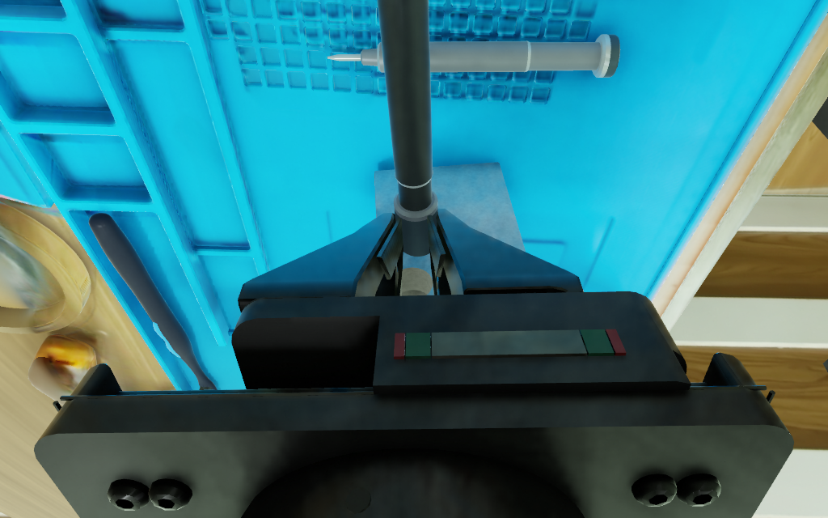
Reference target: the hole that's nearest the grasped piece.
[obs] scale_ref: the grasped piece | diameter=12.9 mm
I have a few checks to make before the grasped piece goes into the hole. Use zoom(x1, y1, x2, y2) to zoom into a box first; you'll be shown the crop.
zoom(290, 140, 560, 410)
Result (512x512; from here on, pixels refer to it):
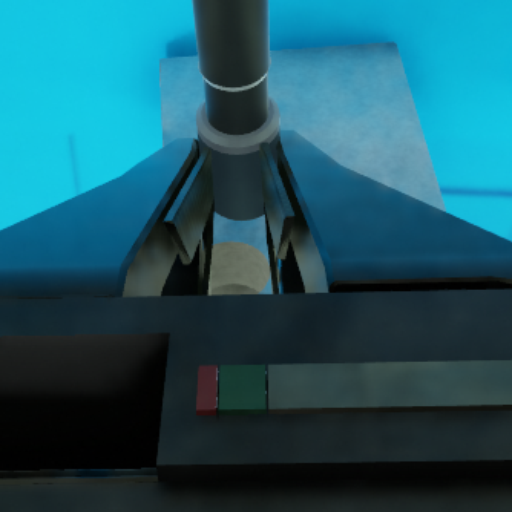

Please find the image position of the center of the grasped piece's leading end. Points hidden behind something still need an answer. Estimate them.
(242,193)

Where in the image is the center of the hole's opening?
(230,271)

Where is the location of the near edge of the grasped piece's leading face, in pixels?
(244,223)

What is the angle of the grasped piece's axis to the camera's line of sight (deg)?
38.6°

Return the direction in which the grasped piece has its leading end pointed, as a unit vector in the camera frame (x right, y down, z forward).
[0.05, 0.60, 0.80]

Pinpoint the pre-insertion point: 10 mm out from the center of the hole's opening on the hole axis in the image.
(228,235)

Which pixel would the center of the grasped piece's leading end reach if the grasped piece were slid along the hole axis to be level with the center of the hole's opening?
(245,261)

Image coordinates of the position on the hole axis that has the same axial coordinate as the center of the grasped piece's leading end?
(226,203)

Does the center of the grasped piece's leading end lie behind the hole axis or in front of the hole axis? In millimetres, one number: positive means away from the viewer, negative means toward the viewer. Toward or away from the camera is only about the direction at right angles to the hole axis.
2.2

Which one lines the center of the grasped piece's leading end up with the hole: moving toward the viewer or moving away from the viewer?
toward

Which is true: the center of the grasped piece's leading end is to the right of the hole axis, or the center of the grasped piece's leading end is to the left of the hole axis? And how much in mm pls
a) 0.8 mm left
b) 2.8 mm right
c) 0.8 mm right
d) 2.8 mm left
b

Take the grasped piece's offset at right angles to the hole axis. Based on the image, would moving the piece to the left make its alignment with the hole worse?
No

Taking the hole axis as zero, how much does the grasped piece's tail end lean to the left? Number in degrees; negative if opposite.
1.1

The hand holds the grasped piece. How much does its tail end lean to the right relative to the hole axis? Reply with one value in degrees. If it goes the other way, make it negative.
-1.1

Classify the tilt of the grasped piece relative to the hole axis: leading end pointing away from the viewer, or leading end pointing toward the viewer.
away

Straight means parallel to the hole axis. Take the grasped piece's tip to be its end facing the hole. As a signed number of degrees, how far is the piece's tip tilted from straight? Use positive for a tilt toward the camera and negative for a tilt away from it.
-5.0°
